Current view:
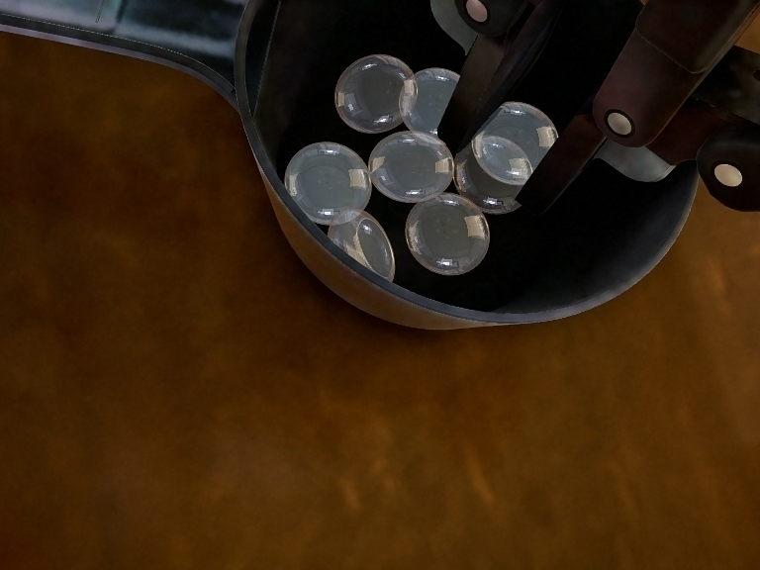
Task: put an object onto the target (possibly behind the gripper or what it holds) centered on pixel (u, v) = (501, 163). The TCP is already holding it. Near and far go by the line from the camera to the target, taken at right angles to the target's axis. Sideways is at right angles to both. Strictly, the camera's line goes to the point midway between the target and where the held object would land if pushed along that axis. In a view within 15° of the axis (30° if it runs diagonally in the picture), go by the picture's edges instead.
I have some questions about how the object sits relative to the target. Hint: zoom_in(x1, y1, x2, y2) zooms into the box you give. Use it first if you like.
zoom_in(460, 90, 580, 210)
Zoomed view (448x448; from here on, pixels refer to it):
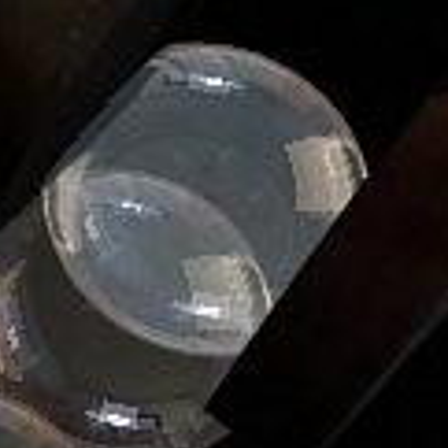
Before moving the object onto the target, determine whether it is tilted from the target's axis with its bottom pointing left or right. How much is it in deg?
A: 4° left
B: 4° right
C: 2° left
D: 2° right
B
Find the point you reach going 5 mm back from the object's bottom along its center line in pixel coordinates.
x=215, y=185
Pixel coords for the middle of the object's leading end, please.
x=191, y=226
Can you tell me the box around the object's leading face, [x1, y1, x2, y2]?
[40, 91, 340, 366]
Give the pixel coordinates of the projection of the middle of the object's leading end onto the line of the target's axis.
x=188, y=233
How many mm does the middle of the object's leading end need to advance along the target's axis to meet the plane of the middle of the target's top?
5.4 mm
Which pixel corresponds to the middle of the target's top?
x=155, y=274
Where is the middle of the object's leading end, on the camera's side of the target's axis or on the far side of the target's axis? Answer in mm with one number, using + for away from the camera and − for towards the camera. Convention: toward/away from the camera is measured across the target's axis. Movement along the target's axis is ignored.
0.5
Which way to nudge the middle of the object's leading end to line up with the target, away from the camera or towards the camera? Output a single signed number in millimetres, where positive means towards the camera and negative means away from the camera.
0.5
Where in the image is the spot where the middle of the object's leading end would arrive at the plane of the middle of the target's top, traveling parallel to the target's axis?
x=158, y=268
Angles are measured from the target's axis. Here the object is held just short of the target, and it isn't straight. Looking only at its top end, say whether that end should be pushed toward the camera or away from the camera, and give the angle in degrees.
Away from the camera, 3°
